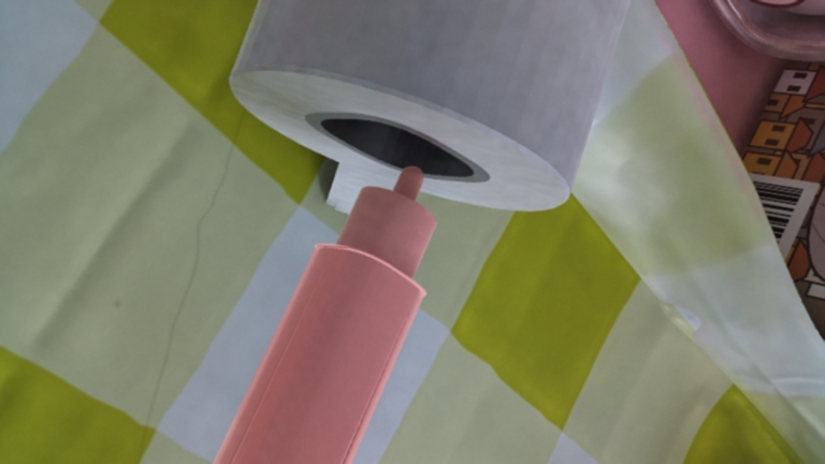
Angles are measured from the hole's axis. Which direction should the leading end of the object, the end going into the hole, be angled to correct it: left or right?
left
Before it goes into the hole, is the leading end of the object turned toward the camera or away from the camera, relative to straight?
away
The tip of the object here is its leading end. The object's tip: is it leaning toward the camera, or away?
away
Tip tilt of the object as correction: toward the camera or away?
As correction, the tip should be tilted 8° toward the camera.
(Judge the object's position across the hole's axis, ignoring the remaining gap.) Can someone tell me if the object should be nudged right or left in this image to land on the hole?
It should be nudged left.
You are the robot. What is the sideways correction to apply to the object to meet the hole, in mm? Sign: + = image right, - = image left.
-3.4 mm
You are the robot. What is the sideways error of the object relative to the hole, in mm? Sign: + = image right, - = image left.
+3.4 mm
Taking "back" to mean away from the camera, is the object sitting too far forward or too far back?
too far back
